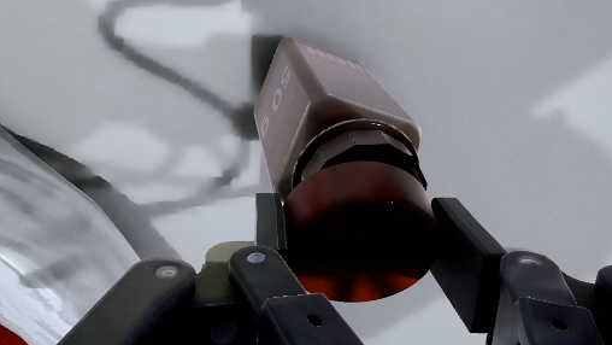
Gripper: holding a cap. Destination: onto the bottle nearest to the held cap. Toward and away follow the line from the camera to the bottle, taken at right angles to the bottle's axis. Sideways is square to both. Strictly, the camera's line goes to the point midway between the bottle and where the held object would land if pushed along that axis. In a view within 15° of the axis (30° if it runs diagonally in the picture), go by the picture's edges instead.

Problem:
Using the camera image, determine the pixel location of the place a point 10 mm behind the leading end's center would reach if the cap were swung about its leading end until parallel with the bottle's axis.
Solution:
(363, 237)
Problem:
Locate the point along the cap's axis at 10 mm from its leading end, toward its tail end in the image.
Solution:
(359, 243)
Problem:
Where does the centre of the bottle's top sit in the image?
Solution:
(366, 200)
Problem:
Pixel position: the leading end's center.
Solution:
(354, 218)
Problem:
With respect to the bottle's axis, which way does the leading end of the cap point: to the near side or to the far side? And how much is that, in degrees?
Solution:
near side, 8.6 degrees
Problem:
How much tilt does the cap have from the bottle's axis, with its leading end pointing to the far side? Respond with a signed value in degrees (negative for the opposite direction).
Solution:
-8.6
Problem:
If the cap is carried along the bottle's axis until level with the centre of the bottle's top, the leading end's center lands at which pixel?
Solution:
(348, 207)
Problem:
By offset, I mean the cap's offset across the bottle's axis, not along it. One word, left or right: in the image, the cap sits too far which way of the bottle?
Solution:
left
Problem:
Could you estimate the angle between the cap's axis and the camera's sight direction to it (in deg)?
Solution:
45.0 degrees
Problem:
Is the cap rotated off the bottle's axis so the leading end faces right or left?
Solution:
right
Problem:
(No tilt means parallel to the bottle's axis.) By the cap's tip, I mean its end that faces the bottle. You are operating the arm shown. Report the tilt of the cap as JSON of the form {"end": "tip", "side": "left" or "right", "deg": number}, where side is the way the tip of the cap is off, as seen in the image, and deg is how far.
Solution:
{"end": "tip", "side": "right", "deg": 10.5}
